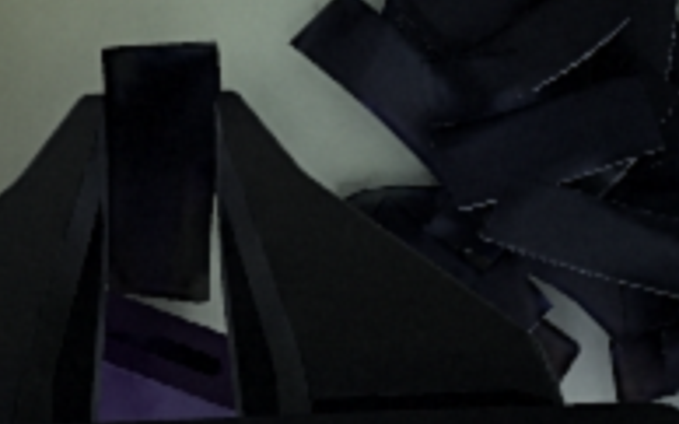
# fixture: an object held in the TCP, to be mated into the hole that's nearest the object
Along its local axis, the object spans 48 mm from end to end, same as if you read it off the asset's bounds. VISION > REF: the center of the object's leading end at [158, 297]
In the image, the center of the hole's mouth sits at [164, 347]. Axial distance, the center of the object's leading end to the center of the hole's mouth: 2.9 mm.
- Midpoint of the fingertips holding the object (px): [160, 129]
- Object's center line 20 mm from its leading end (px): [162, 200]
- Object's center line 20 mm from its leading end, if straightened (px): [197, 195]
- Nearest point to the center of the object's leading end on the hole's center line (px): [170, 333]
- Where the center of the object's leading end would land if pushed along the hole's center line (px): [152, 311]
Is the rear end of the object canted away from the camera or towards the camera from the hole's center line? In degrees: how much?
9 degrees towards
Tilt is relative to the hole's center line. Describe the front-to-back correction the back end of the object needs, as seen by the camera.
Leaning away from the camera
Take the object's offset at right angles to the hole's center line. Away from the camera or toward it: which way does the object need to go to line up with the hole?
toward
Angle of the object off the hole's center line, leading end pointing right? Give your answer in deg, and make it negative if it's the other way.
12
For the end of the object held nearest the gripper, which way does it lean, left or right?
left
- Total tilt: 15 degrees
